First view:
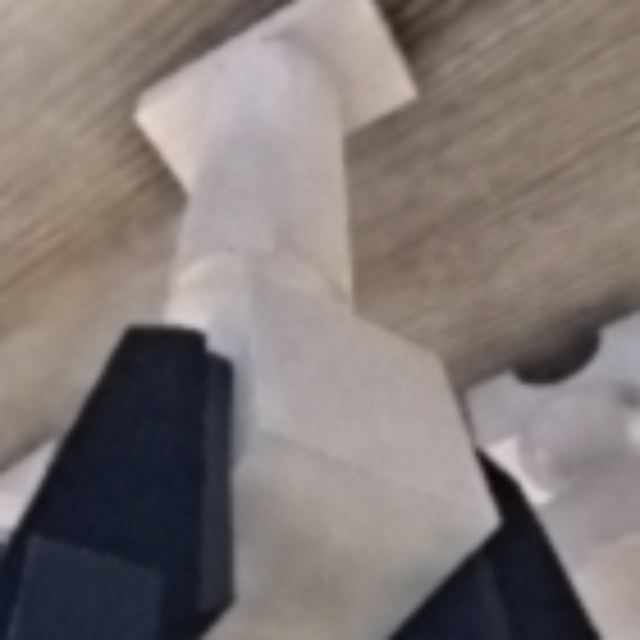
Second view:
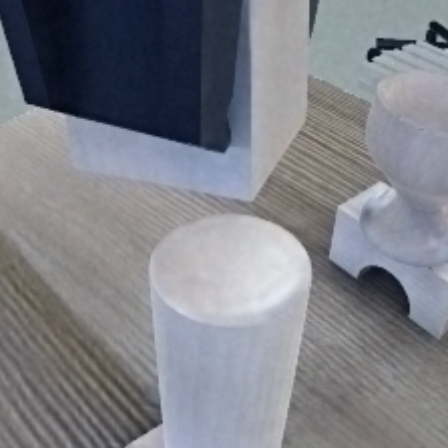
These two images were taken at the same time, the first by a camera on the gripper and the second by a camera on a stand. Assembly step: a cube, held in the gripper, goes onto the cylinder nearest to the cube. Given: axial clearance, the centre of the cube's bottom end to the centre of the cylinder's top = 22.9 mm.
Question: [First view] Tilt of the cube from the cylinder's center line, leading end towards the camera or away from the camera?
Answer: Away
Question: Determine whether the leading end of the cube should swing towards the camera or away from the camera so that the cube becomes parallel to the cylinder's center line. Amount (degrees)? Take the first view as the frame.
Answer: Towards, 2 degrees
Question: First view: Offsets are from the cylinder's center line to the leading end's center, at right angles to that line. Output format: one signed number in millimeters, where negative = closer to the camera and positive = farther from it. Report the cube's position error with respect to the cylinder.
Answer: -5.7
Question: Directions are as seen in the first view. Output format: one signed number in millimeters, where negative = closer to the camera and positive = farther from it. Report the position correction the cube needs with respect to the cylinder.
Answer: 5.7
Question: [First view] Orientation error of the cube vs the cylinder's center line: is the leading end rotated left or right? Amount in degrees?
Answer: Left, 5 degrees
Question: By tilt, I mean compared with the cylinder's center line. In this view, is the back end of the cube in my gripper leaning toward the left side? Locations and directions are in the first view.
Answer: No
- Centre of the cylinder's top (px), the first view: (258, 330)
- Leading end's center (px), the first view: (288, 395)
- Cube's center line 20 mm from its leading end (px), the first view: (301, 499)
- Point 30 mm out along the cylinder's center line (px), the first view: (248, 461)
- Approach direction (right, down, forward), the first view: [-0.01, -0.64, 0.77]
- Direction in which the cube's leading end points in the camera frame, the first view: [-0.11, -0.62, 0.78]
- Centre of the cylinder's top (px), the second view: (230, 262)
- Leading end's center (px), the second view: (196, 142)
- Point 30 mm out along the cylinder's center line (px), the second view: (235, 118)
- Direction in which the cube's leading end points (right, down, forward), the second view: [0.05, 0.76, 0.65]
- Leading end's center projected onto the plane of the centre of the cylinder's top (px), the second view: (197, 246)
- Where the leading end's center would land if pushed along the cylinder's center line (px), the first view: (291, 300)
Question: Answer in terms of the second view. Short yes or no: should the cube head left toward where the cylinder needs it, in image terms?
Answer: No
